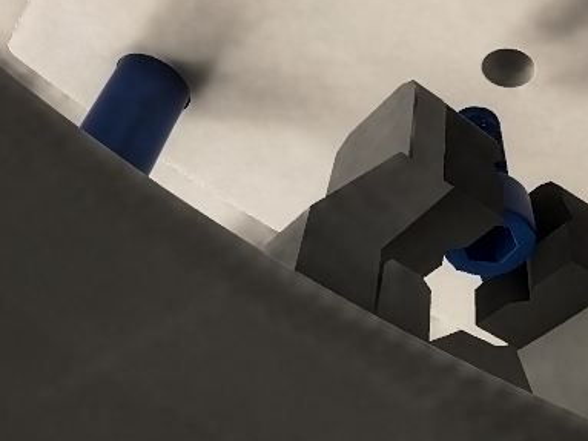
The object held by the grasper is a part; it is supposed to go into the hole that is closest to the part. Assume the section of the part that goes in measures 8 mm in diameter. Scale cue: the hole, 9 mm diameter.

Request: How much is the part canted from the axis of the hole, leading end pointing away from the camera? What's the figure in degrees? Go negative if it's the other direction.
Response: 16

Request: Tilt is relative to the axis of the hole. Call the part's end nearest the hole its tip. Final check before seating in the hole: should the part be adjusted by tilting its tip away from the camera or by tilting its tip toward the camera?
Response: It should be adjusted by tilting its tip 16° toward the camera.

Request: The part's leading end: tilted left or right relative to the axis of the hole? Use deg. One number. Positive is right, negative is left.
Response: -9

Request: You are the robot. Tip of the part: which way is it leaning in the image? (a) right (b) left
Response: b

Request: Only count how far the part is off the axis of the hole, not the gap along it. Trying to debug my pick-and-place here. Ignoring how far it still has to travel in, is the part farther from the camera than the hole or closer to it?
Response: Farther

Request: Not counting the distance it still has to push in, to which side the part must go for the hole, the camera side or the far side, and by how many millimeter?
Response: To the camera side, 2 mm.
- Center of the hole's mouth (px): [508, 68]
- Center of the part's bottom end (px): [474, 125]
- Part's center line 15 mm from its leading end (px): [481, 182]
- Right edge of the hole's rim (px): [534, 72]
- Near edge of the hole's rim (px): [511, 49]
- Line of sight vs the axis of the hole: 44°
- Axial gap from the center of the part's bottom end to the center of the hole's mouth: 12 mm
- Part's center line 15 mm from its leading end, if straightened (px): [462, 199]
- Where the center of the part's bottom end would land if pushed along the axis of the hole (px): [482, 74]
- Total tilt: 18°
